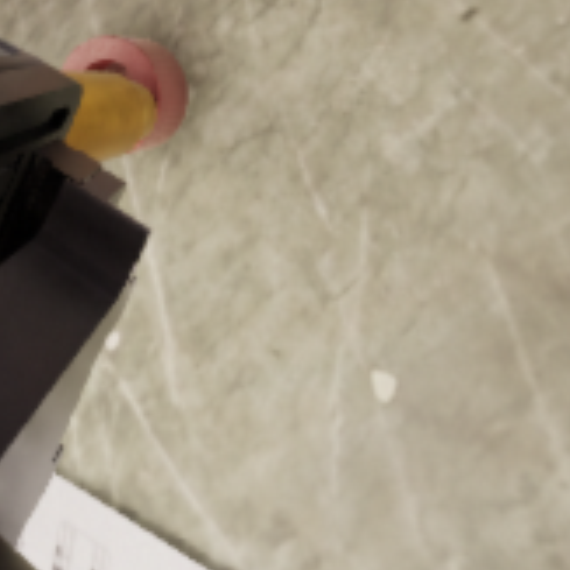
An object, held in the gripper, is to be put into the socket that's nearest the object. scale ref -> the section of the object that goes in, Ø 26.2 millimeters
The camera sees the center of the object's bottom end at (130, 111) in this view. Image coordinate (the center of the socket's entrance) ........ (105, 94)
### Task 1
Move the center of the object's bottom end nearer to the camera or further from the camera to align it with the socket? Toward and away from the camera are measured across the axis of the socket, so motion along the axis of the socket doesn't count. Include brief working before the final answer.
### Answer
Leading end at (130, 111), socket at (105, 94)
Gap along the axis ≈ 0.7 mm
Pushed straight in, it lands at (131, 111)
Its miss has a component of 23.7 px nearer to the camera
Scale that way ≈ 2.21 px/mm
Offset = 23.7 / 2.21 = 10.7 mm
So: further
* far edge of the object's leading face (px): (105, 113)
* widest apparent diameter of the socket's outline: 72 px
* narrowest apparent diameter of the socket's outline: 61 px
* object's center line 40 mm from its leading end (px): (84, 117)
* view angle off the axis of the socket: 26°
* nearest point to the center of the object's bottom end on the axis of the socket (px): (105, 94)
